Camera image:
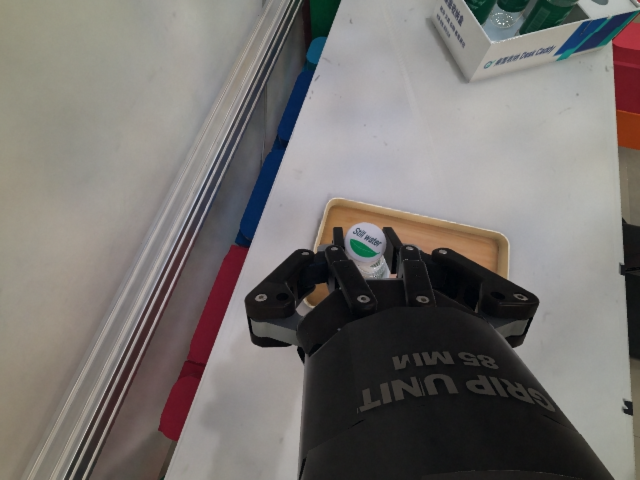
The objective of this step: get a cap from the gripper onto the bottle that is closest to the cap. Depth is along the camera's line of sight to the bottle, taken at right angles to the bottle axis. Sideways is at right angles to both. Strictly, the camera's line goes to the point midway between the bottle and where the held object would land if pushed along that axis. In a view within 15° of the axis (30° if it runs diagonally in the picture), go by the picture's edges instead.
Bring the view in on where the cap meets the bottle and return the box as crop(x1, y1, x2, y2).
crop(300, 200, 400, 300)
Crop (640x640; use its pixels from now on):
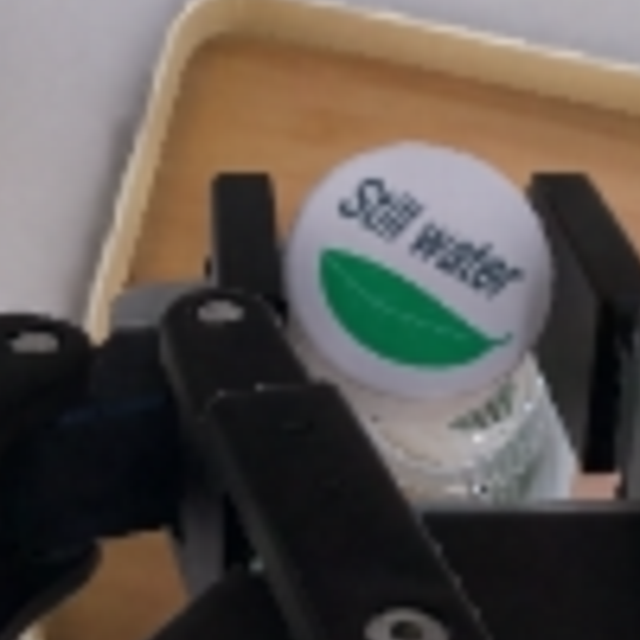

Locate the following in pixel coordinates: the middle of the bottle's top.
[460, 356]

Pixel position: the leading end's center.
[401, 300]

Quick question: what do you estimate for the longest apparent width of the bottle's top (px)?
180 px

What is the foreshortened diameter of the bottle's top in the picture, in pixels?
167 px

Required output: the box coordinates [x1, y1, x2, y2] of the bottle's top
[372, 272, 549, 443]

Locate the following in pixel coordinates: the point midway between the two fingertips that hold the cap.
[395, 249]

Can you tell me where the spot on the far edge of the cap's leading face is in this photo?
[460, 192]

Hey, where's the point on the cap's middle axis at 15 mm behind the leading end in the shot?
[418, 268]

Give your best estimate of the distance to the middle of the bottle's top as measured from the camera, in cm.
24.7 cm

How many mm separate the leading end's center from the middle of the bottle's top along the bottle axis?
Hard to tell at this size: probably 12 to 38 mm. A closer look would help.

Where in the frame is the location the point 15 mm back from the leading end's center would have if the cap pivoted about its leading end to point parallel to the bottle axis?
[416, 265]

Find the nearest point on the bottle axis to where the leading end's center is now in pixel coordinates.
[501, 291]

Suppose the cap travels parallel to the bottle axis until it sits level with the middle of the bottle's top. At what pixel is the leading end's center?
[373, 363]

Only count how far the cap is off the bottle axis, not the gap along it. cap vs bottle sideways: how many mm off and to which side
10.4 mm, left

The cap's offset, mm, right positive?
-10.4 mm

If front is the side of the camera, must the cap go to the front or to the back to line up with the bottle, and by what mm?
To the back, 7.2 mm.

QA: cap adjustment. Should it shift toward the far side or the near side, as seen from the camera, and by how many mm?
Far side, 7.2 mm

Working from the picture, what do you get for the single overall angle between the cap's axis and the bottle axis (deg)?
2°
